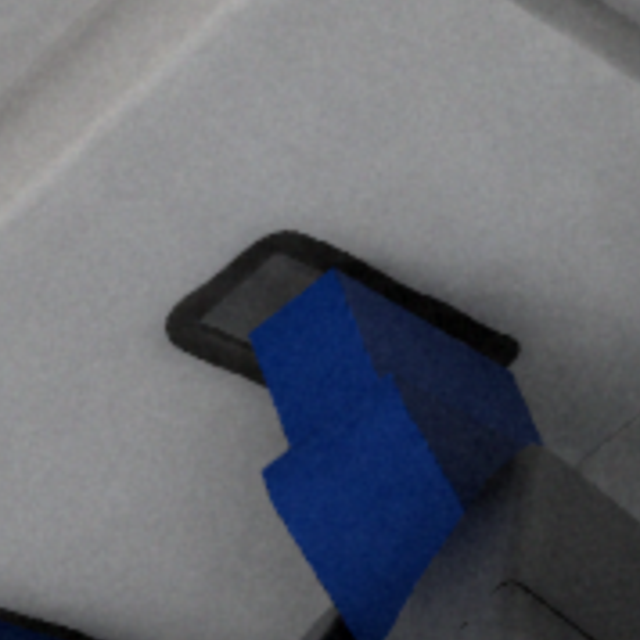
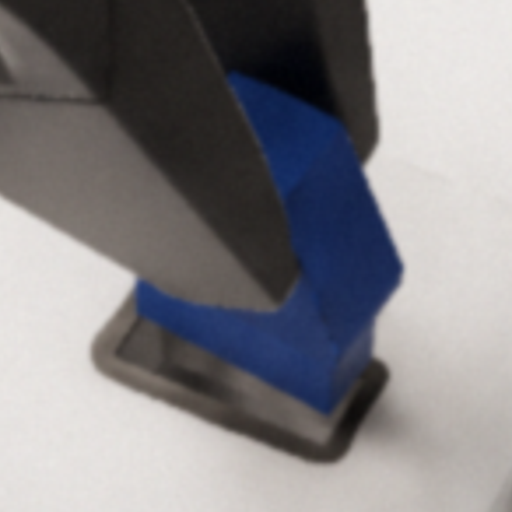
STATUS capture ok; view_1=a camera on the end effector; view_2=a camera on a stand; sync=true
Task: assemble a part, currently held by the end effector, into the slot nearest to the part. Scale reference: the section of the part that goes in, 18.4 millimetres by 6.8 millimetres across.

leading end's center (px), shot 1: [385, 354]
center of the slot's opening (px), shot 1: [347, 341]
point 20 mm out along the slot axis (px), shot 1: [438, 602]
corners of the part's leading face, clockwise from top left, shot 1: [247, 334], [333, 267], [512, 372], [432, 433]
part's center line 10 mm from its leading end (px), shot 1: [436, 482]
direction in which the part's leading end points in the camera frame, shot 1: [-0.35, -0.75, 0.57]
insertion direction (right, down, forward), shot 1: [-0.31, -0.74, 0.59]
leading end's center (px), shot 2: [254, 334]
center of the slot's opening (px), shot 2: [238, 366]
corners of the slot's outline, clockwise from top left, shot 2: [155, 288], [367, 375], [324, 447], [110, 356]
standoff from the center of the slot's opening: 2.4 mm
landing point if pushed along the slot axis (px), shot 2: [255, 350]
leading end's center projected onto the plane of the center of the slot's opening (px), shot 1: [374, 325]

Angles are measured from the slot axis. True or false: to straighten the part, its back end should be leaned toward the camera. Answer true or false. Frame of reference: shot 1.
true

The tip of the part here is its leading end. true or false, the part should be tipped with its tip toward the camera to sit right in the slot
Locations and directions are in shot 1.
false

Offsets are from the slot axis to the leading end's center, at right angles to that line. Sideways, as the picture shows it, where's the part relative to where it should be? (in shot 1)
Too far right

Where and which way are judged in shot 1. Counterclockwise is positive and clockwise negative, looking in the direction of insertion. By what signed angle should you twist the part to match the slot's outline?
+5°

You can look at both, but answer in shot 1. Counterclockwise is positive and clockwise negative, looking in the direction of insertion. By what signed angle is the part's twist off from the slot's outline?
-5°

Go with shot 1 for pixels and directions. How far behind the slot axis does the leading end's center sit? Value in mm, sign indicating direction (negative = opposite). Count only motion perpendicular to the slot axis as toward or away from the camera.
-0.6

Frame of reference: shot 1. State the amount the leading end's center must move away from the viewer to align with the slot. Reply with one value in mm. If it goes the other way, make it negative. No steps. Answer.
+0.6

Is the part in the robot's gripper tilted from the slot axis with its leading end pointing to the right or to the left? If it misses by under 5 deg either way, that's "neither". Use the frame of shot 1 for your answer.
neither

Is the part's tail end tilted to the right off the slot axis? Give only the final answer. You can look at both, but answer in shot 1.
yes
